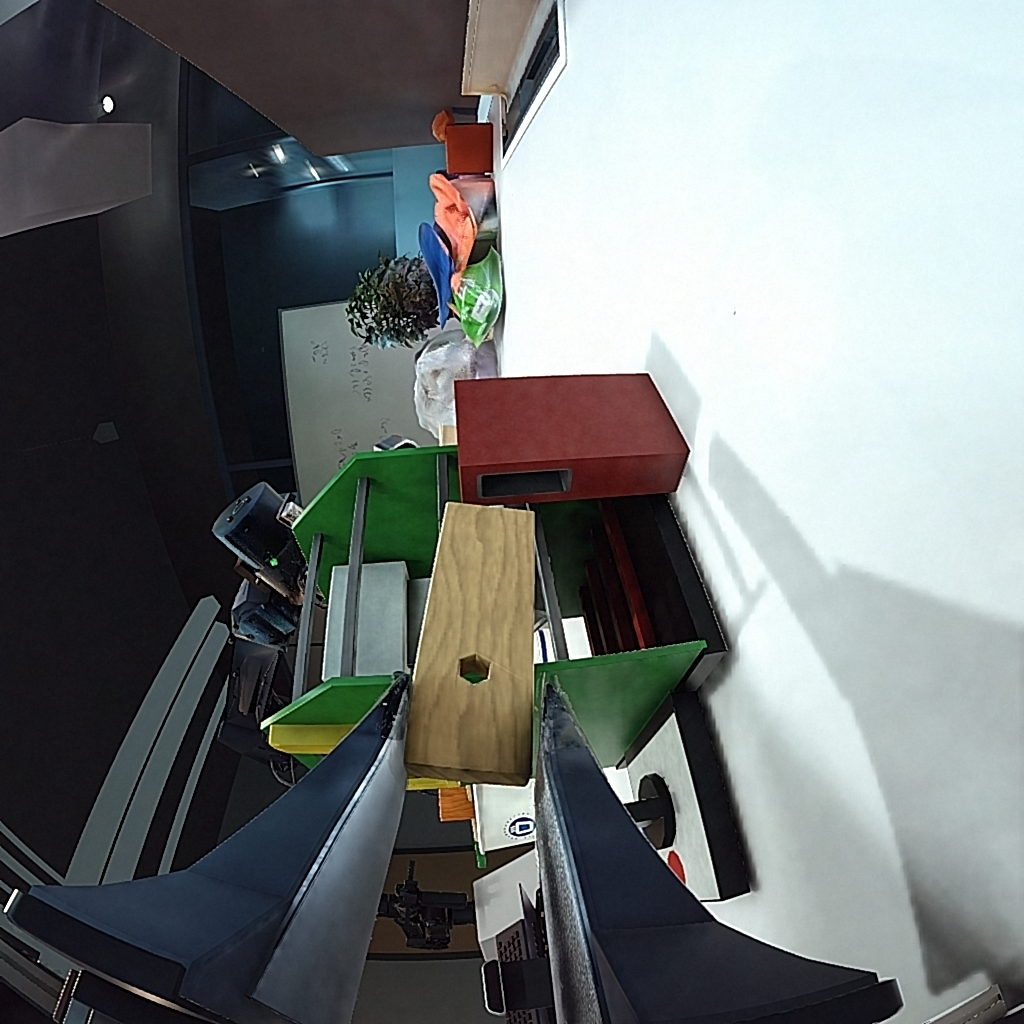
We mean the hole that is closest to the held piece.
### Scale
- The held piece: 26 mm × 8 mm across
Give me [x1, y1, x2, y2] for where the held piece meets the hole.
[220, 390, 720, 890]
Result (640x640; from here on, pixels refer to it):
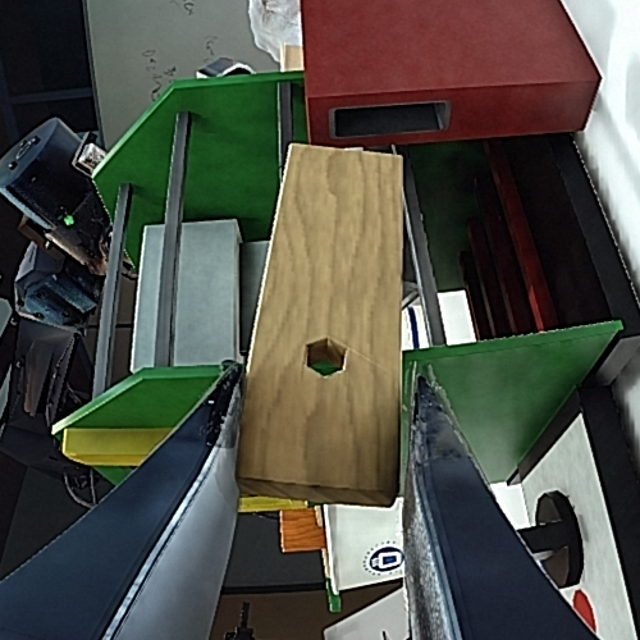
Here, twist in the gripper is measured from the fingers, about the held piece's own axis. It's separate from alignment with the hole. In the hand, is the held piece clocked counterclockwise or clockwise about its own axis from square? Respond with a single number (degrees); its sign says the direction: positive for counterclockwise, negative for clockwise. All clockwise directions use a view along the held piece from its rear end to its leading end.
-5
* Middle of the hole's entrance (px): [390, 119]
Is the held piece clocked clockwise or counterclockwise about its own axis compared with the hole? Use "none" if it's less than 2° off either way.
Clockwise
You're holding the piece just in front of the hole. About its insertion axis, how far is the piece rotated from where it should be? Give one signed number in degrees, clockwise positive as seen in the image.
+6°
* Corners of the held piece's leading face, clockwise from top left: [290, 141], [402, 153], [398, 179], [289, 167]
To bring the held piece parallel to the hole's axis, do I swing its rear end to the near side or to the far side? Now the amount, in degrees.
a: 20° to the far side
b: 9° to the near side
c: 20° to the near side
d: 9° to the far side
d
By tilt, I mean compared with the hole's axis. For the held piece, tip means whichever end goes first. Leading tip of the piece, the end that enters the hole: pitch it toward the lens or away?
Toward the lens
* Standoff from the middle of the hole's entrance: 13.7 mm
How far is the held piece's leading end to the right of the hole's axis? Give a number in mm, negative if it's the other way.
-12.2
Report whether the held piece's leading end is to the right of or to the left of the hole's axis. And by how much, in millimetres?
Left, 12.2 mm
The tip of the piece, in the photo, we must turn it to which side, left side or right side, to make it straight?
left
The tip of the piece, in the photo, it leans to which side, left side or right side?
right
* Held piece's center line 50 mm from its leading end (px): [327, 340]
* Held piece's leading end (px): [345, 160]
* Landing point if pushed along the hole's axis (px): [340, 119]
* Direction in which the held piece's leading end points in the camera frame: [0.03, -0.64, 0.77]
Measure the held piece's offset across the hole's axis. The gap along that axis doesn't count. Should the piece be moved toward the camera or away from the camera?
away from the camera
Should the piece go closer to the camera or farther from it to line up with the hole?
Farther
